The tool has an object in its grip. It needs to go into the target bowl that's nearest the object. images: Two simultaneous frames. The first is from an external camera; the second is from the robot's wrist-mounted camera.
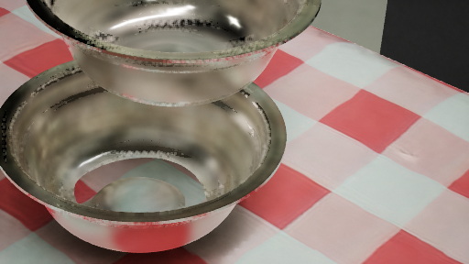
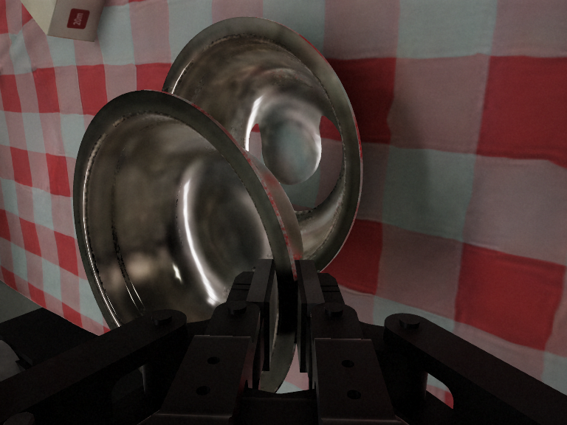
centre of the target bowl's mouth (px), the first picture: [138, 127]
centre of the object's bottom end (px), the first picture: [170, 65]
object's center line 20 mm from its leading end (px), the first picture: [172, 28]
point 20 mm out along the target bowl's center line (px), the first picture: [139, 91]
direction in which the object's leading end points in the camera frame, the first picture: [-0.06, 0.82, 0.58]
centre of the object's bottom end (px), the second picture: [237, 234]
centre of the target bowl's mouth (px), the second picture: [241, 161]
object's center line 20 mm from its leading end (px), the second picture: [206, 246]
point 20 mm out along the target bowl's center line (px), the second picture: [211, 166]
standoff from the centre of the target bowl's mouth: 15 mm
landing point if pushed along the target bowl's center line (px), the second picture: [257, 226]
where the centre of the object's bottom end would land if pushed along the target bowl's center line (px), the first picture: [170, 91]
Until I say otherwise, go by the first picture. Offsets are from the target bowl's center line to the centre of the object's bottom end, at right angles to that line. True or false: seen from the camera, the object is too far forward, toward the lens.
False
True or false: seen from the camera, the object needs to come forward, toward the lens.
True
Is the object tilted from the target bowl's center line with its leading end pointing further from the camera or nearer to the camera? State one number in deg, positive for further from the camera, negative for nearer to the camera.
0
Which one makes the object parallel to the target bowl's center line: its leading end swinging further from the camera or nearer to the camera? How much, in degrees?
0°
